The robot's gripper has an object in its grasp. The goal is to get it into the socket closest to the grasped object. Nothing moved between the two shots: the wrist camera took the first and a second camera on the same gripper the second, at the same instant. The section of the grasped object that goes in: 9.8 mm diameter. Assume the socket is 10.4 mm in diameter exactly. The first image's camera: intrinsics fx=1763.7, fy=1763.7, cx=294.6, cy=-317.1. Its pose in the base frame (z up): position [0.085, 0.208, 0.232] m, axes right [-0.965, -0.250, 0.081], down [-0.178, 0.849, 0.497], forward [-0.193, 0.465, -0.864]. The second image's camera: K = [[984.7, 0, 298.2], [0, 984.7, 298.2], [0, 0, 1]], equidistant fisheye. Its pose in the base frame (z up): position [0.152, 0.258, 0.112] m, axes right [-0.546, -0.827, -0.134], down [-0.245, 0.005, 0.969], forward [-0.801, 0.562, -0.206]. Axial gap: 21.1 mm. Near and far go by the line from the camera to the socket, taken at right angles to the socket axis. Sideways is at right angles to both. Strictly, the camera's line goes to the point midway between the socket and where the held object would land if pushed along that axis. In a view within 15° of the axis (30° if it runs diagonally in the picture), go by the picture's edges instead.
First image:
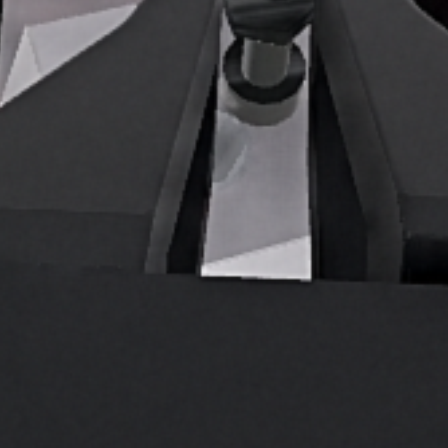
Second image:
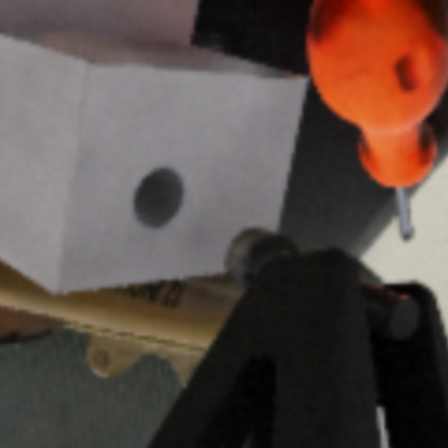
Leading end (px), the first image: x=260, y=92
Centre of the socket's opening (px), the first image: x=206, y=144
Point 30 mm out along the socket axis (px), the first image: x=265, y=37
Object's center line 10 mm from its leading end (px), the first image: x=266, y=48
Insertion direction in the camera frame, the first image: [-0.26, 0.60, 0.75]
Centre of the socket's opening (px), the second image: x=159, y=198
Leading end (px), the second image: x=249, y=257
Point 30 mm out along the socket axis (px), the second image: x=292, y=259
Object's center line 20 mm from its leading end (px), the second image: x=337, y=292
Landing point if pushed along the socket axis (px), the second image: x=160, y=214
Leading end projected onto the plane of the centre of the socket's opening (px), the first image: x=219, y=163
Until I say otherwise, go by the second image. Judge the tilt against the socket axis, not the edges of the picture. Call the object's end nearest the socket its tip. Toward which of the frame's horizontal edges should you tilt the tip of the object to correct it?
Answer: Toward the top edge
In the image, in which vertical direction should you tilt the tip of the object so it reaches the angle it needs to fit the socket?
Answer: Up
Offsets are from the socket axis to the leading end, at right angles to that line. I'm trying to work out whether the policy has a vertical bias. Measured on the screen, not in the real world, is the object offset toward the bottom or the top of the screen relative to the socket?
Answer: Bottom
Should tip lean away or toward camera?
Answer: toward
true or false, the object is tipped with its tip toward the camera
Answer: false
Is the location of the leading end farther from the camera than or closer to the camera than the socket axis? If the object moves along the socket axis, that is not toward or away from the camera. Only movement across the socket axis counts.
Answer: Farther
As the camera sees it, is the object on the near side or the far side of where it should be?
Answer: the far side
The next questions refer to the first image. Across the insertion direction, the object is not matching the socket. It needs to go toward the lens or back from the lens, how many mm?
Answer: Back from the lens, 1 mm.
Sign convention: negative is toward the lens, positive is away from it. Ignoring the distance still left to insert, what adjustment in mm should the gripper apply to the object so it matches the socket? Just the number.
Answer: 1
